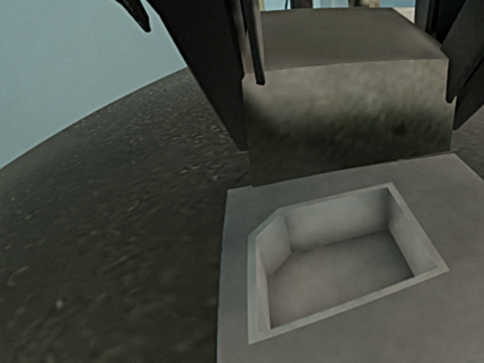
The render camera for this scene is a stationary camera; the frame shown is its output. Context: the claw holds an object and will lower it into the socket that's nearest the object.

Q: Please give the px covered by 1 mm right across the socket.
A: 4.6

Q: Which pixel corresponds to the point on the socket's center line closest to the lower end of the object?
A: (322, 132)

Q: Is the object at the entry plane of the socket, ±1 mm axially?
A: No

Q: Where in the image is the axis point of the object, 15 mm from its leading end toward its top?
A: (341, 50)

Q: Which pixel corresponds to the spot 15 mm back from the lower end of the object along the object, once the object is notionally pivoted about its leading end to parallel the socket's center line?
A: (334, 50)

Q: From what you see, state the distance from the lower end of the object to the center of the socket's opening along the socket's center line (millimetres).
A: 25.9

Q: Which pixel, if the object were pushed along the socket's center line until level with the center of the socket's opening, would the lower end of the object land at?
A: (350, 242)

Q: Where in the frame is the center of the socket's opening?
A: (335, 245)

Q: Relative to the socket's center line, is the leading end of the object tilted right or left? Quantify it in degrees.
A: 4.4° left

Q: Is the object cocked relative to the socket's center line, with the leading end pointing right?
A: No

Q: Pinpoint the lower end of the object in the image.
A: (340, 129)
